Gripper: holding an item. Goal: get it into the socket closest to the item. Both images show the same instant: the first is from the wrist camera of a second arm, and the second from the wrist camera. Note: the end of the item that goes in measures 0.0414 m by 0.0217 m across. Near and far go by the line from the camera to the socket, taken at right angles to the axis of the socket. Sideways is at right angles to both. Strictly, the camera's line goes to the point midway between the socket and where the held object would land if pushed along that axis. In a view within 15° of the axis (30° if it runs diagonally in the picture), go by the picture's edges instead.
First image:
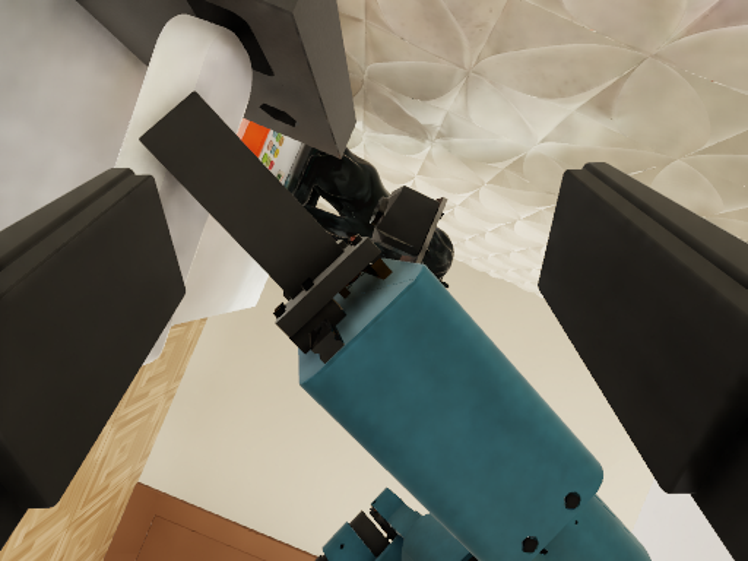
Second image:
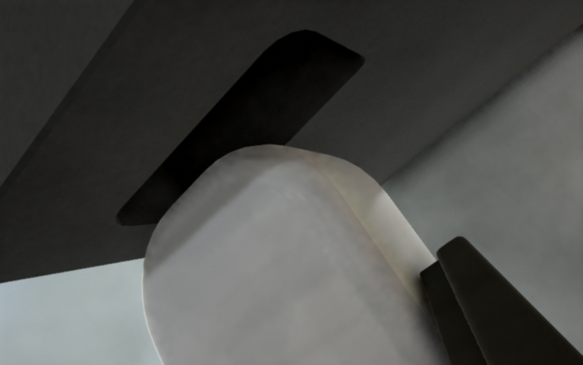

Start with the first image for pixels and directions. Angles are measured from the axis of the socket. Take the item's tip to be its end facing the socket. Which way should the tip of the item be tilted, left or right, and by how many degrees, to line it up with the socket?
Right, 3.8 degrees

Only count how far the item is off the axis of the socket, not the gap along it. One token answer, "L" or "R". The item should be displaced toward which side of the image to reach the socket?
R

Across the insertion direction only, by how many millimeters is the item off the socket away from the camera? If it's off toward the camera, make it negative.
-6.9 mm

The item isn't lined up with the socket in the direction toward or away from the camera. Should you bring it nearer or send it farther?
Farther
